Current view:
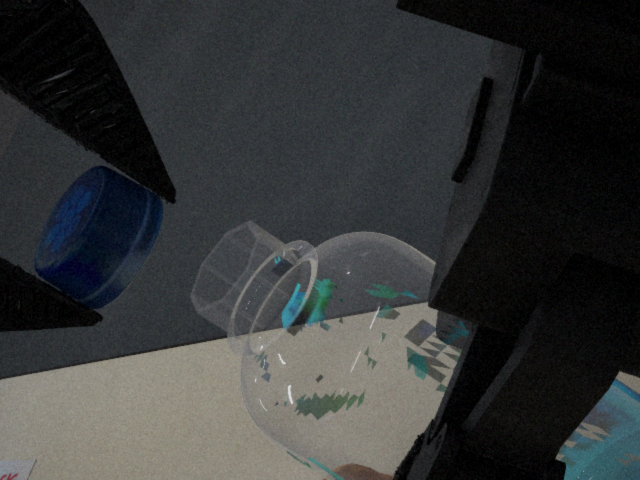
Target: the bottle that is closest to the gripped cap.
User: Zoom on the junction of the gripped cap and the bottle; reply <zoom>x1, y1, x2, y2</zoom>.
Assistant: <zoom>30, 140, 320, 430</zoom>
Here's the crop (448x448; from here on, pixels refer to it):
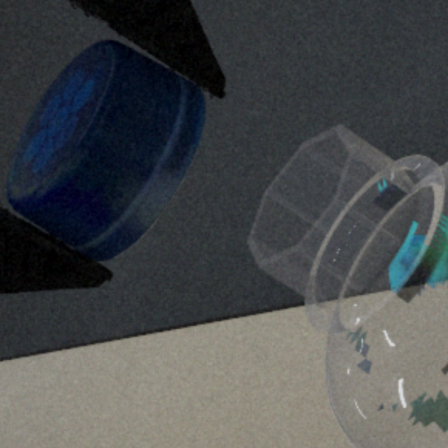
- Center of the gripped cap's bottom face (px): [147, 173]
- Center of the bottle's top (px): [300, 195]
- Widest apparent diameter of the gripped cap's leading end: 203 px
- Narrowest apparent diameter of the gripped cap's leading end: 69 px
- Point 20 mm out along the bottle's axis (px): [199, 128]
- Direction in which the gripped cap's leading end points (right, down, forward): [0.77, 0.49, 0.42]
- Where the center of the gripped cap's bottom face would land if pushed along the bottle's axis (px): [246, 238]
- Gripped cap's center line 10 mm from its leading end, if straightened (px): [95, 140]

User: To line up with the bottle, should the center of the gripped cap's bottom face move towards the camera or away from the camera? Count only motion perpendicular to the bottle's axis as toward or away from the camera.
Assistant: Towards

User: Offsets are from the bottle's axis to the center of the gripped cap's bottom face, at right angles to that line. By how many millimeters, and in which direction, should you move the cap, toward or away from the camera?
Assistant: 8 mm toward the camera

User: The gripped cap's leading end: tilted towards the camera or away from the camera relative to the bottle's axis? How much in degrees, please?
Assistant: 1.1° towards

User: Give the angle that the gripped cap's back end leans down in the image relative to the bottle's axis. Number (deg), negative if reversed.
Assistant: 2.3

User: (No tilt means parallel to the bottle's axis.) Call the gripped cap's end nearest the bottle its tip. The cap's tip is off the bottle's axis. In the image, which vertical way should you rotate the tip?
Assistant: Down

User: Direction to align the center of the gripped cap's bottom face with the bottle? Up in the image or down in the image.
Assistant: Up

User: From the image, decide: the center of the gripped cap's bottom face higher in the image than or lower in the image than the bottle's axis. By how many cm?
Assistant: 1.0 cm lower
